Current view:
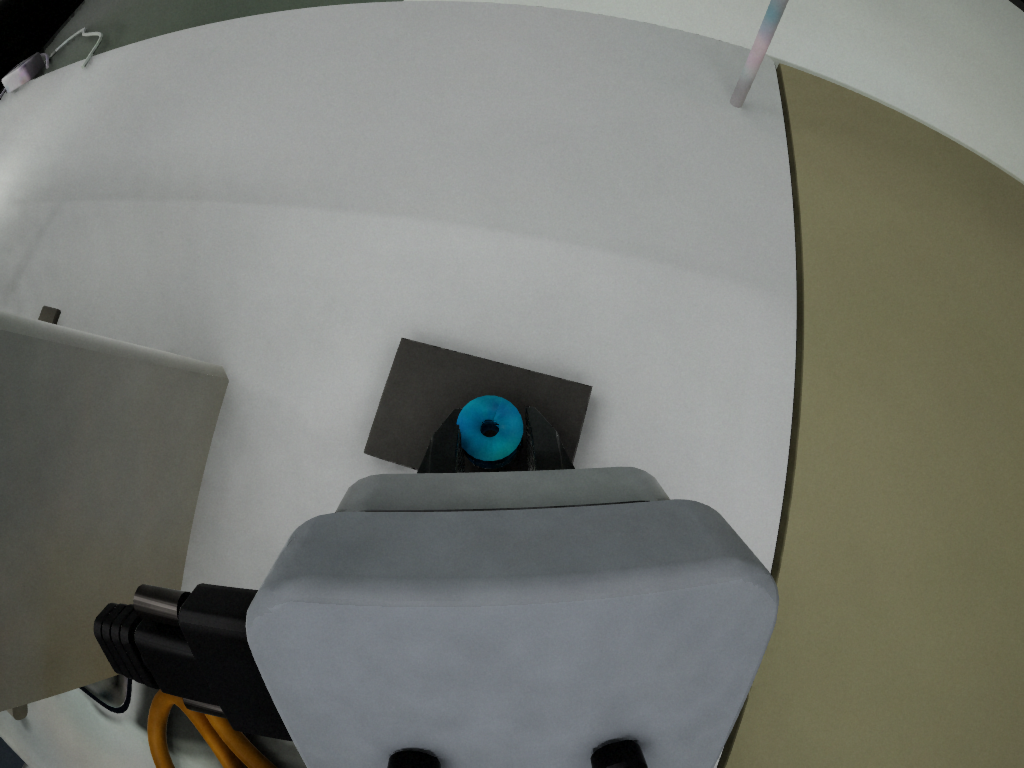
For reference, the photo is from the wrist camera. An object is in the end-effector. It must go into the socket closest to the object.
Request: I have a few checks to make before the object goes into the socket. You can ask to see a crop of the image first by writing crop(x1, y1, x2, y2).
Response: crop(430, 410, 560, 540)
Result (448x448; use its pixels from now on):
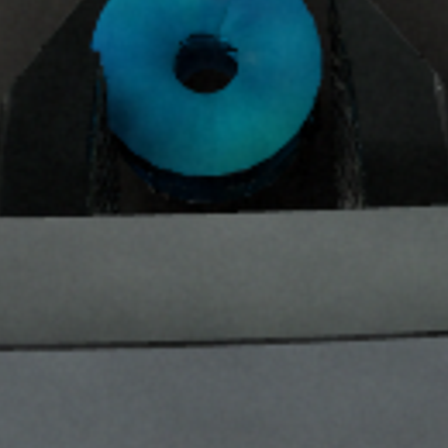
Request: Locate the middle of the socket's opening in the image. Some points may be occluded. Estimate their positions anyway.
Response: (217, 110)
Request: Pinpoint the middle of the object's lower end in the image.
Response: (209, 98)
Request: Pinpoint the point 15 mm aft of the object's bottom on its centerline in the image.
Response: (205, 64)
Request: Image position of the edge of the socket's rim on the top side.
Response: (218, 8)
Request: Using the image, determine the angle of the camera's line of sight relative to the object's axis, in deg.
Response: 12°
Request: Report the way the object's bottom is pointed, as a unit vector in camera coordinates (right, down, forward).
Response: [-0.02, 0.31, 0.95]
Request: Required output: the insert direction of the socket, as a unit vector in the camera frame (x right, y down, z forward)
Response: [0.04, 0.25, 0.97]
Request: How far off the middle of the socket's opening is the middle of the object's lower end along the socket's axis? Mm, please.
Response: Can't tell exactly when looking along the axis: roughly 0 to 19 mm. A side view would settle it.
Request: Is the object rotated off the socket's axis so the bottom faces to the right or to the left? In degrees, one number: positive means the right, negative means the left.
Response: -3
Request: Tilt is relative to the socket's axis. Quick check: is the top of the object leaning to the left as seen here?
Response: No.
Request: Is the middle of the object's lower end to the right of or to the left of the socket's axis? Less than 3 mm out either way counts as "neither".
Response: neither
